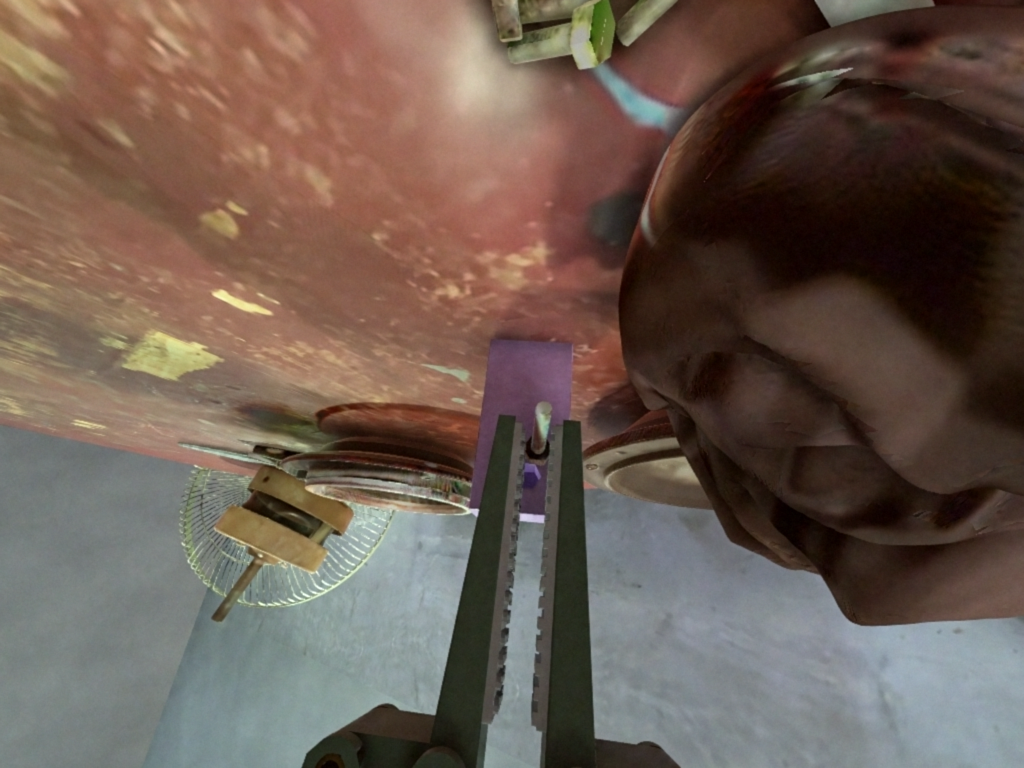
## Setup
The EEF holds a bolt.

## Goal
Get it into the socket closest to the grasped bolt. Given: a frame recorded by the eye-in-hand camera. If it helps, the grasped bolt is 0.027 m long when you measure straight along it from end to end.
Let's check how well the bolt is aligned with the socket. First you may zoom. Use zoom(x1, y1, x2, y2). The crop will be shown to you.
zoom(490, 400, 600, 510)
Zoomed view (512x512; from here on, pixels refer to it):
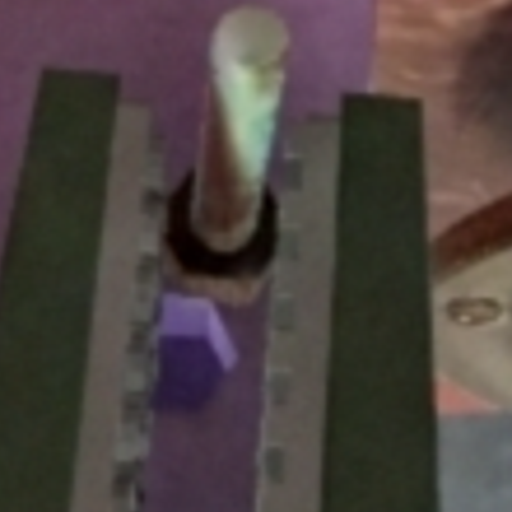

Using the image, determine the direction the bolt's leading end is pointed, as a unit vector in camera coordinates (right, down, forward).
[0.01, 0.57, 0.82]

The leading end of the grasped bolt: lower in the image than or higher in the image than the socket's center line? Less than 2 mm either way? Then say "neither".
neither

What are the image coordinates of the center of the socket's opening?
[171, 351]

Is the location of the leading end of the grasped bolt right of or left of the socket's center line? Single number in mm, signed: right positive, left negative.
4.0

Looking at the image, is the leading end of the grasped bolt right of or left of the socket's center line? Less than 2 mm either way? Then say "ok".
Right

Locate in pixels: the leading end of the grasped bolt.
[219, 247]

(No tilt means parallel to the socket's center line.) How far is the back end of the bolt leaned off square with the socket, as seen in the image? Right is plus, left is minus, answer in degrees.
2.6°

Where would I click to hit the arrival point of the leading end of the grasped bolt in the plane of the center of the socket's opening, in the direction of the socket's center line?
[221, 332]

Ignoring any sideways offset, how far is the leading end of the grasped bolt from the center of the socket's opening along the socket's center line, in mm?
Can't tell exactly from nearly end-on: about 22 to 39 mm. A side view would settle it.

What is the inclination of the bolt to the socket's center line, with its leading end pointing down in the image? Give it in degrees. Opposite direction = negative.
10.5

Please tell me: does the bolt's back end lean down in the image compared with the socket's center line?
No
